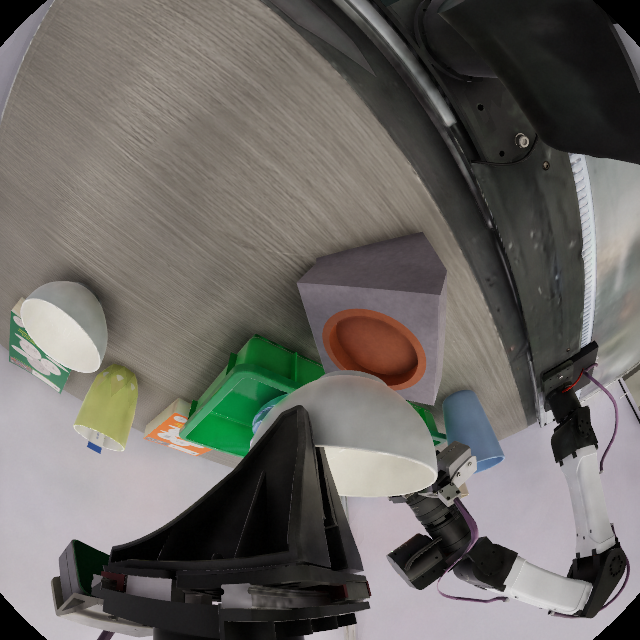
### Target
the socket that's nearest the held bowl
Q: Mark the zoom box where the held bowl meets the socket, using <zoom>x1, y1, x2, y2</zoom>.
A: <zoom>200, 240, 490, 530</zoom>
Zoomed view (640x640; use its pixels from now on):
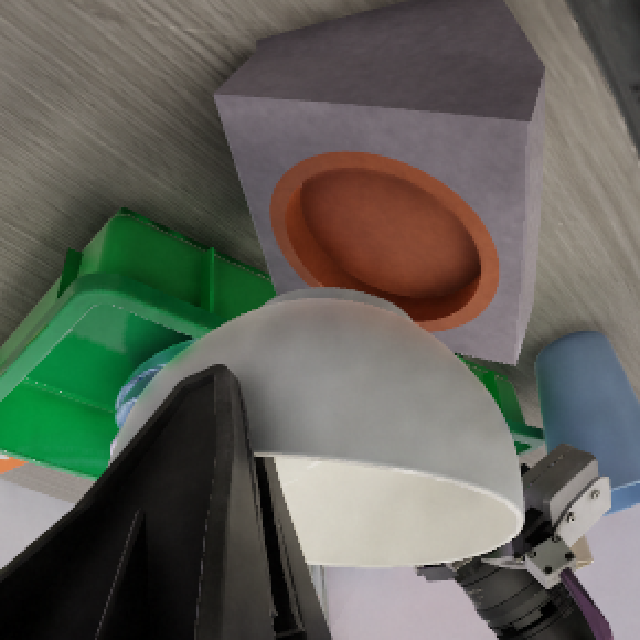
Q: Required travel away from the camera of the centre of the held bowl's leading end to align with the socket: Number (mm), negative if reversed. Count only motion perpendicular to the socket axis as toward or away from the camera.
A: 0
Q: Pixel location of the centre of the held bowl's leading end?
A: [335, 333]
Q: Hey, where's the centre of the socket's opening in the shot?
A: [379, 252]
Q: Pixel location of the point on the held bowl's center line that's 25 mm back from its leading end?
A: [326, 400]
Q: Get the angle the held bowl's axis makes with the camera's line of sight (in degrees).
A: 59
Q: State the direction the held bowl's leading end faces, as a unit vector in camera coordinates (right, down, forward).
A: [0.17, -0.70, 0.70]
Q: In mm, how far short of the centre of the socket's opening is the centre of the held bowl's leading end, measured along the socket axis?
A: 40 mm
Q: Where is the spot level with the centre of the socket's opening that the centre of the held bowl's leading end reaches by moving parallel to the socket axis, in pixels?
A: [378, 251]
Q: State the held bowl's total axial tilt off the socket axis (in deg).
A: 18
